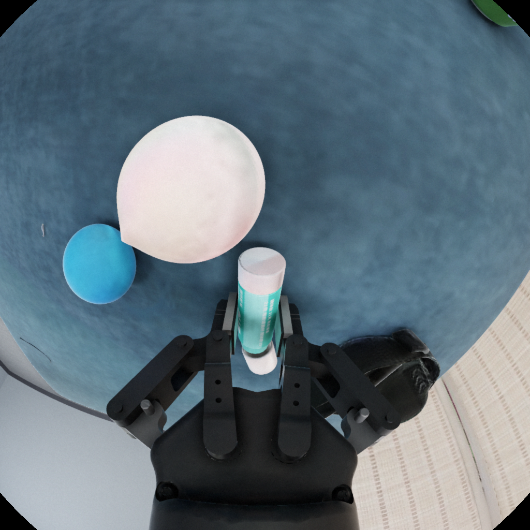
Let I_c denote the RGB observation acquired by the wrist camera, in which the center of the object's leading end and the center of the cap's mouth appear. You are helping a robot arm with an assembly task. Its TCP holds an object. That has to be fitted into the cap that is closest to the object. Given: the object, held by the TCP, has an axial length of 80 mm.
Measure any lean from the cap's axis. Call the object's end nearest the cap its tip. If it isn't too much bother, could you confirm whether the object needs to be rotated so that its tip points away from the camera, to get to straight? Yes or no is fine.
No
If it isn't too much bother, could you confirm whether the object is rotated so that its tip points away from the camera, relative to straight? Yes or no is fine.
Yes
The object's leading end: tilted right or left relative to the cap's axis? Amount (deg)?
13 degrees left
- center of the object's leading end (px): [254, 342]
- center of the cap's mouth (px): [257, 346]
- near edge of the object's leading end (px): [258, 353]
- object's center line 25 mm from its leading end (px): [256, 322]
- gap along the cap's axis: 8.6 mm
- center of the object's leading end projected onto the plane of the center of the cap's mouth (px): [256, 348]
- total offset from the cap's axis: 2.3 mm
